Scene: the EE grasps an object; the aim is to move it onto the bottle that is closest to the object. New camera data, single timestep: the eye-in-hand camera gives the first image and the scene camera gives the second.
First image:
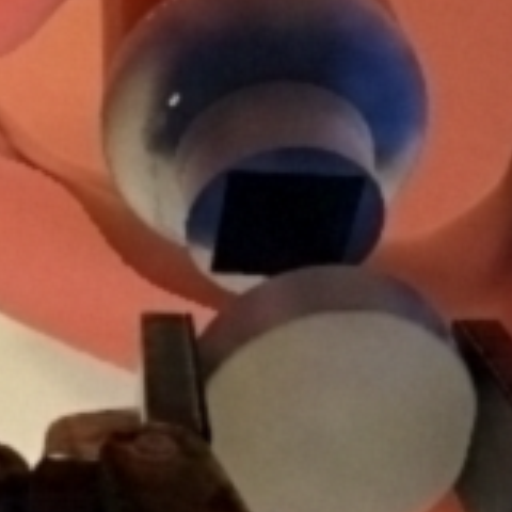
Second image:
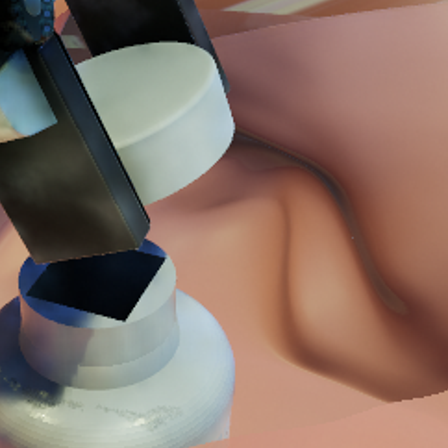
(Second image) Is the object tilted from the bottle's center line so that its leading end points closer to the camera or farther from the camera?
closer
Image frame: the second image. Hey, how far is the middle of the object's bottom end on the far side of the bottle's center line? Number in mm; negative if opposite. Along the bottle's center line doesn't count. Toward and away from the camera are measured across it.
-0.4
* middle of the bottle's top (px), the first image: (286, 226)
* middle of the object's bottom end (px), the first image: (320, 391)
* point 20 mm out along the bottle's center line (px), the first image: (305, 321)
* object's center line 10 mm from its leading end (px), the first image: (331, 431)
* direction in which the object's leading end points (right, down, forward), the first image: [0.08, -0.30, 0.95]
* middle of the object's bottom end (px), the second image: (127, 155)
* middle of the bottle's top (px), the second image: (96, 275)
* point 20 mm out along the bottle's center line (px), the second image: (93, 191)
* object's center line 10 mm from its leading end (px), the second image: (109, 107)
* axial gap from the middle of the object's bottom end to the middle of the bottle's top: 27.7 mm
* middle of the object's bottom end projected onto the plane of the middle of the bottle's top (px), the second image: (130, 275)
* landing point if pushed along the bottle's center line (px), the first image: (294, 256)
